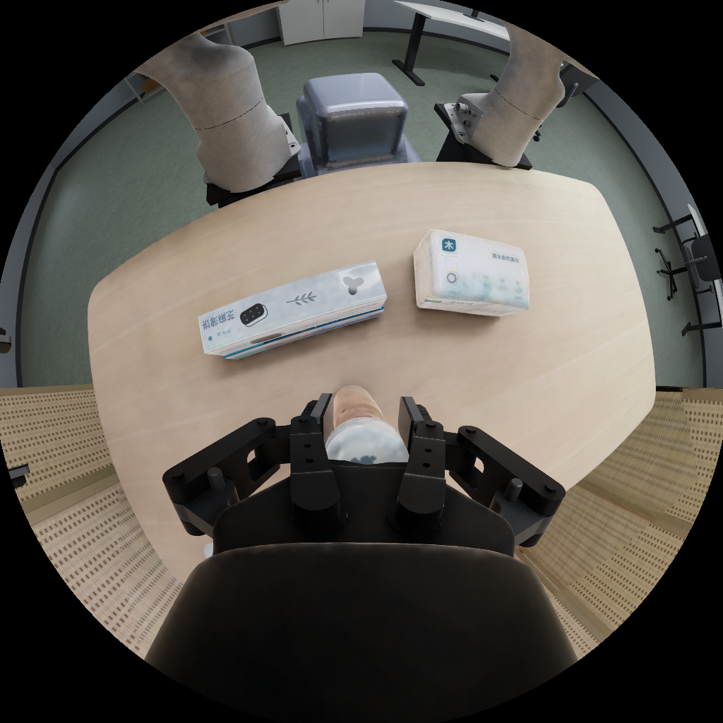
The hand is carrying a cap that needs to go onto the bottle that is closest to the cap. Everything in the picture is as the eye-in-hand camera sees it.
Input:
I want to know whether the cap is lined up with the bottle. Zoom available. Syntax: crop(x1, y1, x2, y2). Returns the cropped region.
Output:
crop(250, 370, 430, 550)
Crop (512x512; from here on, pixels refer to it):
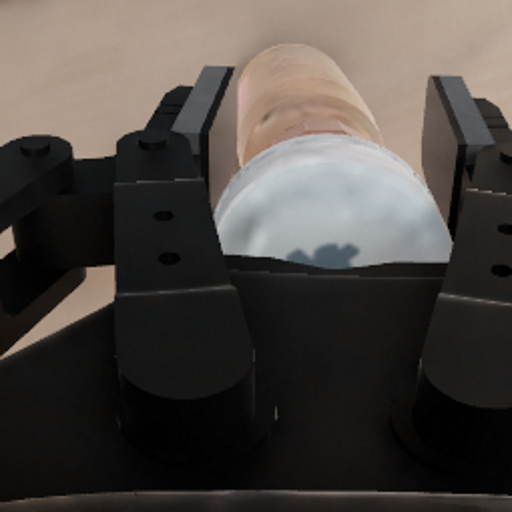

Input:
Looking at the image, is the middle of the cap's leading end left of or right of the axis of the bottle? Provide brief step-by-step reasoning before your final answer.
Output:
Leading end at (326, 245), bottle at (324, 192)
Gap along the axis ≈ 64.3 mm
Pushed straight on, it lands at (309, 162)
Its miss has a component of 14.4 px left
Scale that way ≈ 3.8 px/mm
Offset = 14.4 / 3.8 = 3.8 mm
Final answer: Left

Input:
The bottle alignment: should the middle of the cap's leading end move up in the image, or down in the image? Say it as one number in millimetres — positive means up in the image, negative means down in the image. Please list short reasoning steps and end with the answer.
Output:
Leading end at (326, 245), bottle at (324, 192)
Gap along the axis ≈ 64.3 mm
Pushed straight on, it lands at (309, 162)
Its miss has a component of 30.0 px up in the image
Scale that way ≈ 3.64 px/mm
Offset = 30.0 / 3.64 = 8.2 mm
Final answer: -8.2

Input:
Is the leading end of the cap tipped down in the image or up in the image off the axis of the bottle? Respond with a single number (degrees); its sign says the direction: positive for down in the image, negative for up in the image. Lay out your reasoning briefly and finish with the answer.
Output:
Leading end at (326, 245)
10 mm back along its center line: (327, 264)
If it were straight, that would be at (330, 265)
The difference has a component of 1.6 px up in the image
At about 5.58 px/mm, that's 1.6 / 5.58 = 0.3 mm
Its tail end leans asin(0.3 / 10) = 2° that way, so its leading end points down in the image
Final answer: 2

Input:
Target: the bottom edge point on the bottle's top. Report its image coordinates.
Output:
(323, 253)

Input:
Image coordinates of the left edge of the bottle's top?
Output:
(257, 193)

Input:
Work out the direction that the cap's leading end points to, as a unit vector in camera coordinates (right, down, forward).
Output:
[-0.01, 0.05, 1.00]

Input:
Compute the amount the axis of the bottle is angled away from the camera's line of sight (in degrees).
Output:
16°

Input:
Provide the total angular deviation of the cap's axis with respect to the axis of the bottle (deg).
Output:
3°
